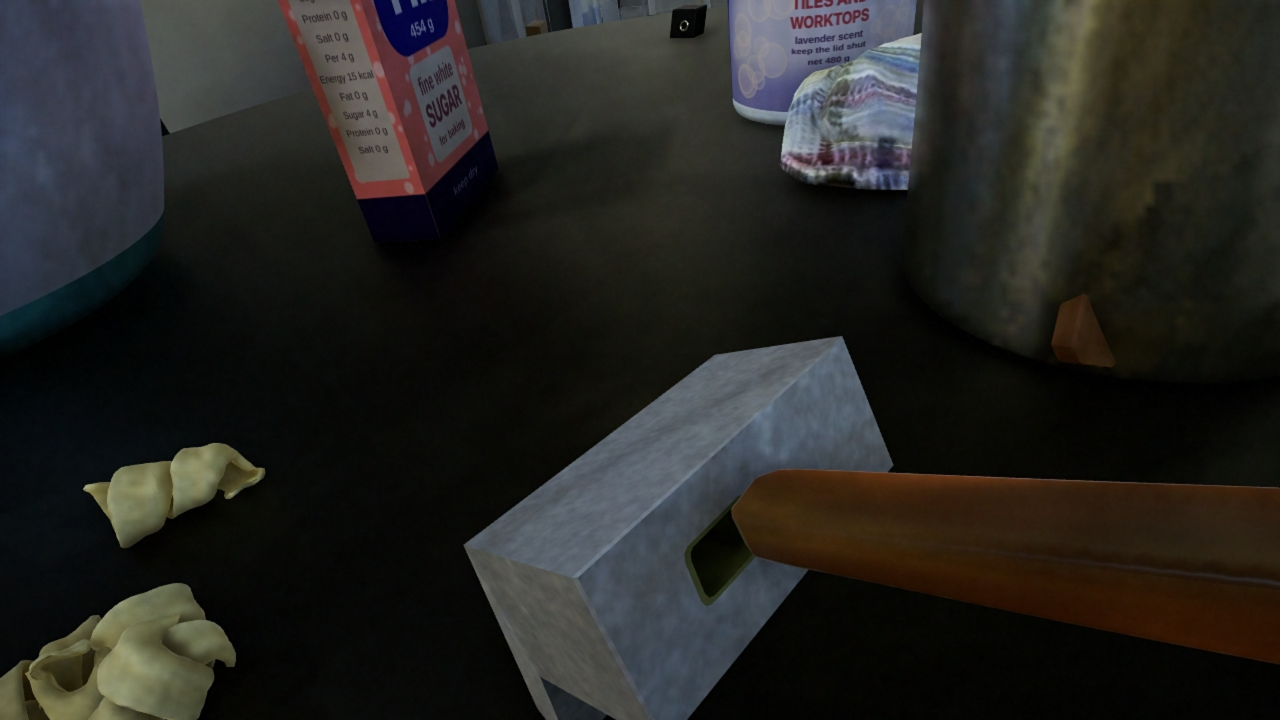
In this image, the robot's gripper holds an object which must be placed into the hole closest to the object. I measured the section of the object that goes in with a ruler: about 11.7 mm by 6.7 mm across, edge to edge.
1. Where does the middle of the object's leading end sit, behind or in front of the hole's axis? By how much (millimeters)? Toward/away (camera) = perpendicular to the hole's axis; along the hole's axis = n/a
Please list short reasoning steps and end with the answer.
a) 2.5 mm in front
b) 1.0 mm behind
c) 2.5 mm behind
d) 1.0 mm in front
Leading end at (749, 509), hole at (725, 548)
Gap along the axis ≈ 6.1 mm
Pushed straight in, it lands at (717, 506)
Its miss has a component of 12.7 px toward the viewer
Scale that way ≈ 5.04 px/mm
Offset = 12.7 / 5.04 = 2.5 mm
Answer: a
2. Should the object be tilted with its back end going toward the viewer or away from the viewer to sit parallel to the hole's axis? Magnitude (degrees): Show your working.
If it were straight, the object would be seen about 47° from end-on
It's seen about 48° from end-on
Its back end leans 48 - 47 = 1° away from the viewer, so its leading end points toward the viewer
Answer: Toward, 1°
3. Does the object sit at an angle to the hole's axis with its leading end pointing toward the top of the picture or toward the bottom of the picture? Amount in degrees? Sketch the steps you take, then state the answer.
Leading end at (749, 509)
30 mm back along its center line: (976, 538)
If it were straight, that would be at (974, 533)
The difference has a component of 4.1 px toward the bottom of the picture
At about 10.33 px/mm, that's 4.1 / 10.33 = 0.4 mm
Its back end leans asin(0.4 / 30) = 1° that way, so its leading end points toward the top of the picture
Answer: Up, 1°
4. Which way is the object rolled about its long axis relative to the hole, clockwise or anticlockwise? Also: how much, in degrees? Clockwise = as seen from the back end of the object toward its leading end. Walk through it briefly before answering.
Across its leading end, its midline runs from (731, 532) to (766, 487)
Matched to the hole, that would run from (730, 529) to (767, 490)
So it's rolled about 6° anticlockwise
Answer: Anticlockwise, 6°
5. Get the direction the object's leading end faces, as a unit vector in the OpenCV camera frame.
[-0.62, 0.08, 0.78]
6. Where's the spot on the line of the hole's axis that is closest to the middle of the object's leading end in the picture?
(758, 554)
